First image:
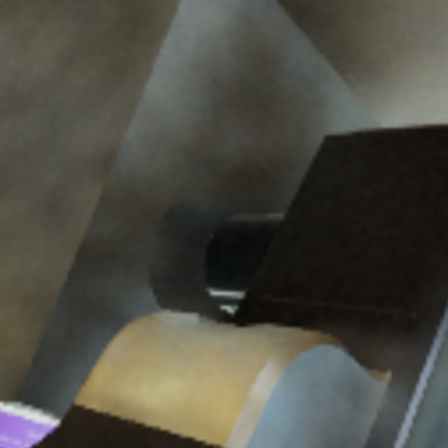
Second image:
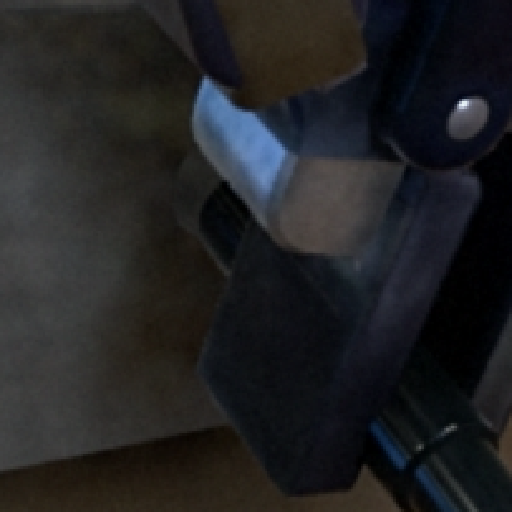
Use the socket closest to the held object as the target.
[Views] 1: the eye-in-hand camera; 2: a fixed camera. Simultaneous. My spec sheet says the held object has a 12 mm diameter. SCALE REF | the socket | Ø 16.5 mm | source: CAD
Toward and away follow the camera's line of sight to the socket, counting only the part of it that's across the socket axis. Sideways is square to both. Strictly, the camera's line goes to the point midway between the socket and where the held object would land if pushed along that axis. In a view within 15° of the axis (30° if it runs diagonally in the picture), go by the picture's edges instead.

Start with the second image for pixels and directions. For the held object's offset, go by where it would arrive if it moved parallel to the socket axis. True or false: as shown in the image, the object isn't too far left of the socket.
False

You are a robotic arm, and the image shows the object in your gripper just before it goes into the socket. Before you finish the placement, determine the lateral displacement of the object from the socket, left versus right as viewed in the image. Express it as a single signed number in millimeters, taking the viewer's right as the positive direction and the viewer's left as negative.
-1 mm
